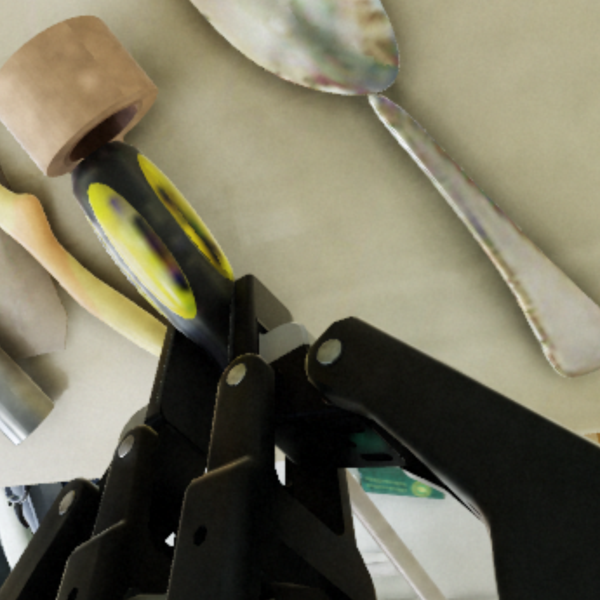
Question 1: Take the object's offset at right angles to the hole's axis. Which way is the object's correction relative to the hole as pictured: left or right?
Right
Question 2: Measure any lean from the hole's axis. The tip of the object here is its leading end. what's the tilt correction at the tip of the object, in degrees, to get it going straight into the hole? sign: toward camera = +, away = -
+2°
